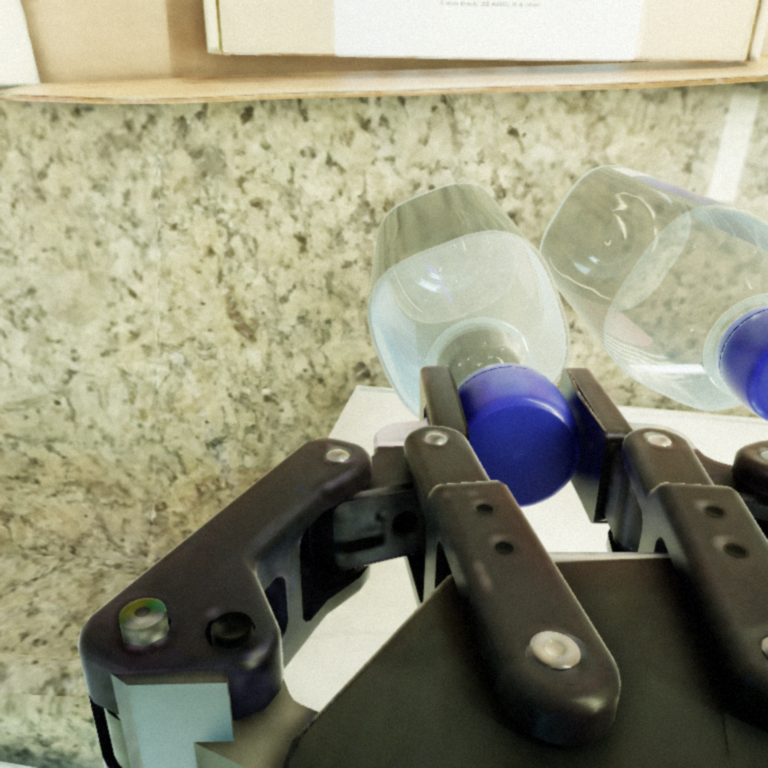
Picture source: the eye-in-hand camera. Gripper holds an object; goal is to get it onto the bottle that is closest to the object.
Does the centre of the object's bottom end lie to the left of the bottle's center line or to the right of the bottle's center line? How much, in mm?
2.2 mm right
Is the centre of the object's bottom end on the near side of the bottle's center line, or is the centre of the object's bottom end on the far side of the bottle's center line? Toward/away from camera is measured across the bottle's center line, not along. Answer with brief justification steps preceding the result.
Leading end at [502, 413], bottle at [488, 396]
Gap along the axis ≈ 16.7 mm
Pushed straight on, it lands at [493, 386]
Its miss has a component of 8.1 px to the near side
Scale that way ≈ 3.28 px/mm
Offset = 8.1 / 3.28 = 2.5 mm
Final answer: Near side
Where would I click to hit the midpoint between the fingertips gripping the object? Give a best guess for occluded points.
[501, 399]
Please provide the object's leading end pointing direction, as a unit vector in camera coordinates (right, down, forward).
[0.01, -0.41, 0.91]
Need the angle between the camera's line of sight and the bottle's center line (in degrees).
26
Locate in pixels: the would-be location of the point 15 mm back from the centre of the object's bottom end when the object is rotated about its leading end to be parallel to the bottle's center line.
[512, 442]
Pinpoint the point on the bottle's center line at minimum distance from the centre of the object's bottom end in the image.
[496, 424]
